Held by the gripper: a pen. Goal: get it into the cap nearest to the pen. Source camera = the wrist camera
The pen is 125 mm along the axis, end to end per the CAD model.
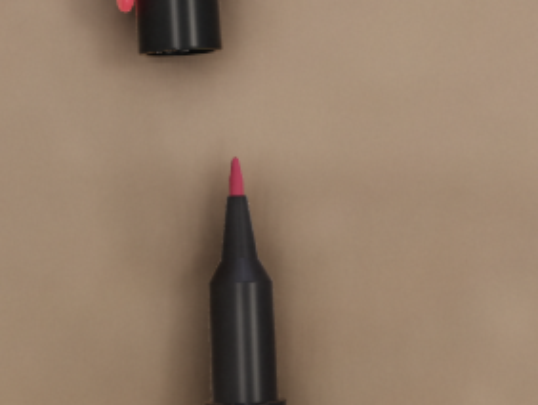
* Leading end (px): (235, 156)
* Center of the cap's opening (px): (180, 53)
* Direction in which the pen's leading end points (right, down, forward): [-0.04, -1.00, 0.03]
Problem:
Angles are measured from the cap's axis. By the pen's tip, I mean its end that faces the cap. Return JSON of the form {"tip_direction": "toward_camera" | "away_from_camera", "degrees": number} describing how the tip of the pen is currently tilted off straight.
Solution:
{"tip_direction": "away_from_camera", "degrees": 6}
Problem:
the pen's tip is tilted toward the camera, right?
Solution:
no
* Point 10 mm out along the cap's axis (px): (185, 131)
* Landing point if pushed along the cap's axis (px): (228, 51)
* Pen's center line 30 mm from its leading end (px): (244, 388)
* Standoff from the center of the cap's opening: 13.6 mm
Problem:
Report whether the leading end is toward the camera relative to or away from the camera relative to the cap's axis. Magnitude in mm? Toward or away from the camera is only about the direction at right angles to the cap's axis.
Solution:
Can't tell exactly from this view: probably between 1.0 mm toward and 12.0 mm away. A closer look or another angle would help.
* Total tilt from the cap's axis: 6°
